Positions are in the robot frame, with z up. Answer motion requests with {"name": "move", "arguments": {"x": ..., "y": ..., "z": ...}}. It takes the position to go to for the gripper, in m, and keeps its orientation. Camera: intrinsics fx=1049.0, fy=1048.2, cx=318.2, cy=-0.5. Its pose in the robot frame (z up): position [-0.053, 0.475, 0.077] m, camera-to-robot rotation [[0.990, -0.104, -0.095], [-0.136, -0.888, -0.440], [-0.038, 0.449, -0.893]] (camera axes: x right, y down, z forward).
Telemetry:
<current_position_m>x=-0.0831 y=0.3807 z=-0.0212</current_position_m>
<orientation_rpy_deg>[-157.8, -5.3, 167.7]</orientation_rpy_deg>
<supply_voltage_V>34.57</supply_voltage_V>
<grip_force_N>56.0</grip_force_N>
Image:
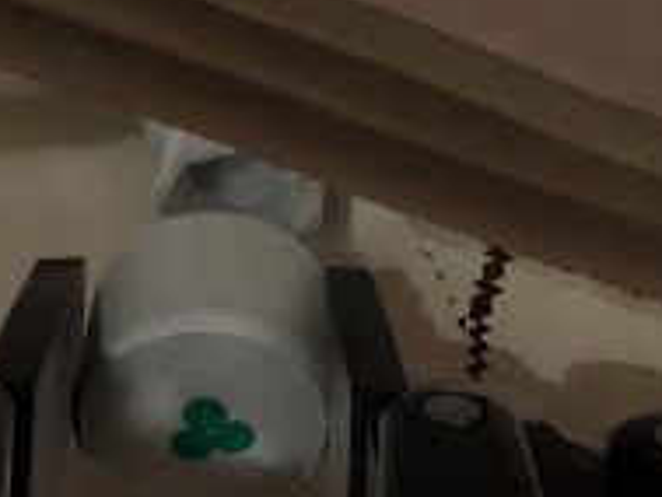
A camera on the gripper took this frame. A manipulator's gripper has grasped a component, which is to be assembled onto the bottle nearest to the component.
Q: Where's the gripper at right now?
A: x=-0.0831 y=0.3807 z=-0.0212
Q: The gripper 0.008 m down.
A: {"name": "move", "arguments": {"x": -0.0831, "y": 0.3807, "z": -0.0292}}
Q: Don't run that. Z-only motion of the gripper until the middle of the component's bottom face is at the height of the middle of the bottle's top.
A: {"name": "move", "arguments": {"x": -0.0831, "y": 0.3807, "z": -0.0405}}
